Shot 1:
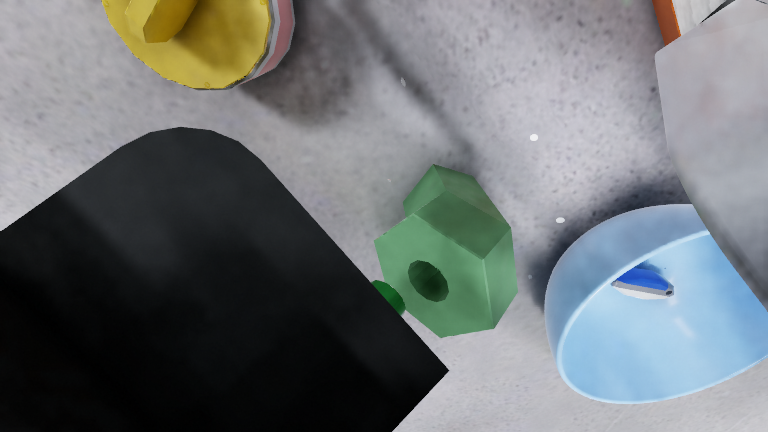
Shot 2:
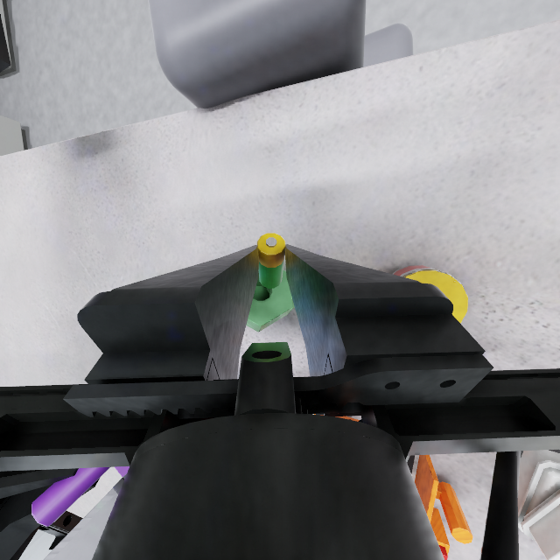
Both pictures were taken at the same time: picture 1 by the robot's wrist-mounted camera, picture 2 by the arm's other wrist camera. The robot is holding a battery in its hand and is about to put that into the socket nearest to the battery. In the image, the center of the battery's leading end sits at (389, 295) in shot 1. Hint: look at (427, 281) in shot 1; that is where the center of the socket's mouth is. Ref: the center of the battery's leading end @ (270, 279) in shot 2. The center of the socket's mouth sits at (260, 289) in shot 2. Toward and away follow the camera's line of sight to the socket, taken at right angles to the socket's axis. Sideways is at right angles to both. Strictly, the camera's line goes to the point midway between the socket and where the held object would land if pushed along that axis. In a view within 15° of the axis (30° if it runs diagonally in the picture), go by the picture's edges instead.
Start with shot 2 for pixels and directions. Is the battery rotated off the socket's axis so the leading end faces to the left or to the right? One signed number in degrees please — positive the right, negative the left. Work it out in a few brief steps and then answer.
Leading end at (270, 279)
30 mm back along its center line: (271, 257)
If it were straight, that would be at (276, 260)
The difference has a component of 6.4 px to the left
At about 1.61 px/mm, that's 6.4 / 1.61 = 4.0 mm
Its tail end leans asin(4.0 / 30) = 8° that way, so its leading end points to the right
Answer: 8
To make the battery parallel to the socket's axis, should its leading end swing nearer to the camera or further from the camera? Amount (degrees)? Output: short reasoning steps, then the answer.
If it were straight, the battery would be seen about 24° from end-on
It's seen about 27° from end-on
Its tail end leans 27 - 24 = 3° further from the camera, so its leading end points nearer to the camera
Answer: 3 deg further
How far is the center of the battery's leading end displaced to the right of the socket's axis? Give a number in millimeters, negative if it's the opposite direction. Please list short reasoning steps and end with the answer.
Leading end at (270, 279), socket at (260, 289)
Gap along the axis ≈ 18.4 mm
Pushed straight in, it lands at (267, 287)
Its miss has a component of 6.5 px to the right
Scale that way ≈ 1.22 px/mm
Offset = 6.5 / 1.22 = 5.3 mm
Answer: 5.3
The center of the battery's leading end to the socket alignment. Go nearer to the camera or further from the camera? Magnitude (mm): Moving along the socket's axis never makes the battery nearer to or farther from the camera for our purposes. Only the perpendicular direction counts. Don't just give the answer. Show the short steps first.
Shot 2: leading end at (270, 279), socket at (260, 289)
Shot 1: leading end at (389, 295), socket at (427, 281)
Let g be the gap along the axis, d the offset away from shot 2's camera, and s the offset to the right in shot 2
s ≈ 5.3 mm
In shot 2 it looks 9.3 mm out along the axis: 0.36 g + 0.93 d - 0.04 s = 9.3
In shot 1 it looks 14.1 mm out along the axis: 0.77 g + 0.55 d - 0.33 s = 14.1
Solving: g = 18.4 mm, d = 3.1 mm
Answer: 3.1 mm nearer
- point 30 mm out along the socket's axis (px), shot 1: (380, 328)
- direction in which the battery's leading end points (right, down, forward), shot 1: [0.60, -0.53, 0.60]
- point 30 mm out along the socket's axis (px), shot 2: (264, 274)
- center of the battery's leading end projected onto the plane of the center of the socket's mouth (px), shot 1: (416, 270)
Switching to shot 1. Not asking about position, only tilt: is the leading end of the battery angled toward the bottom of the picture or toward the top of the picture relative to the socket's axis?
up
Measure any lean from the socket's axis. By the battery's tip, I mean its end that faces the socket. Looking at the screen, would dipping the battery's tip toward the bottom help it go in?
Yes
